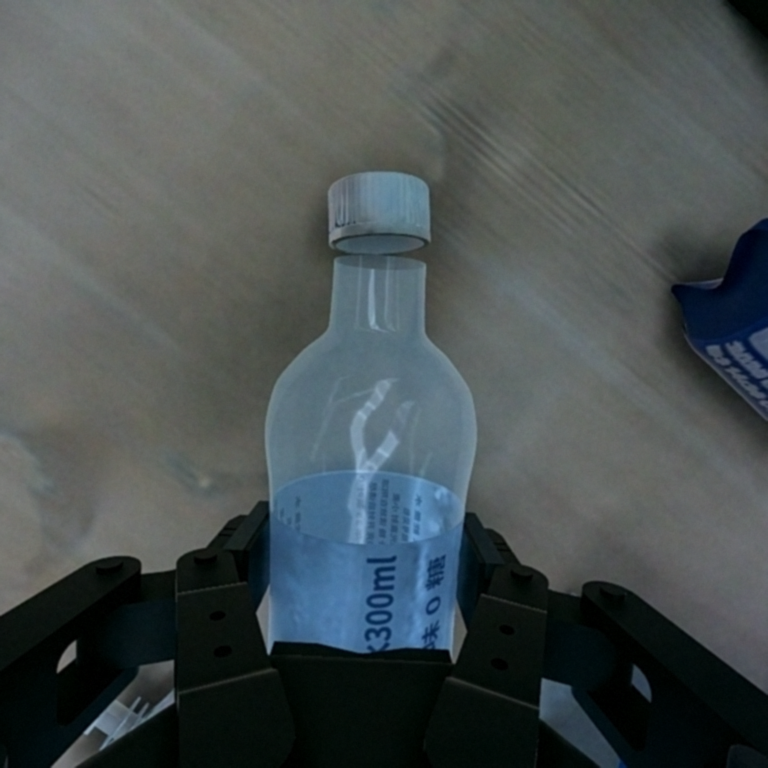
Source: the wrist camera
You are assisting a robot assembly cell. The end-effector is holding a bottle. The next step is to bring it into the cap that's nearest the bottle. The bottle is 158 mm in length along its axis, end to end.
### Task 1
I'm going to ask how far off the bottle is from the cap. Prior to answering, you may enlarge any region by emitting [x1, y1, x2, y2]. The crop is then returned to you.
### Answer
[180, 70, 610, 500]
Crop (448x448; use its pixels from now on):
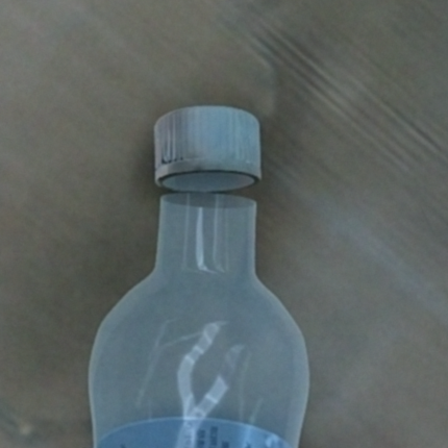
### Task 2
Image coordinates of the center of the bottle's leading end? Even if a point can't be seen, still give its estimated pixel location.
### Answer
(208, 200)
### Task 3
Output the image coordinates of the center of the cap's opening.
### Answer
(208, 182)
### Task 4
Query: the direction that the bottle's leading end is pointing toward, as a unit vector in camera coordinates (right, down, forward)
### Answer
[0.05, -0.99, -0.11]
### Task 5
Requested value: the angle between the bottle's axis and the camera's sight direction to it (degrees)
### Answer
81.1°
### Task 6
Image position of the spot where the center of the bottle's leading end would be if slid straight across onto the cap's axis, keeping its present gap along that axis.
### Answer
(209, 209)
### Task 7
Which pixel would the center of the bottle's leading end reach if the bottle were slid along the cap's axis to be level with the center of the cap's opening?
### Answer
(207, 170)
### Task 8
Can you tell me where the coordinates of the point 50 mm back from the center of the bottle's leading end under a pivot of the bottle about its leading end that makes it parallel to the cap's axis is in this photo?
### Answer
(213, 384)
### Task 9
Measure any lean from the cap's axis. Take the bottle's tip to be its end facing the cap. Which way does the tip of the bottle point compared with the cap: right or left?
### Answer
Right
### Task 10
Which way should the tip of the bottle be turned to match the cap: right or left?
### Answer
Left
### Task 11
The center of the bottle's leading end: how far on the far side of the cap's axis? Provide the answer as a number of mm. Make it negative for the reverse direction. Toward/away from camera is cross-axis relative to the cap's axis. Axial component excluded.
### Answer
-15.5
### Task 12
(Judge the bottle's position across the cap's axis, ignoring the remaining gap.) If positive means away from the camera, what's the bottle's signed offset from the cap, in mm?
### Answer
-15.5 mm
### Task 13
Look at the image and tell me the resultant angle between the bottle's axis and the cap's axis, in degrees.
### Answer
4.6°
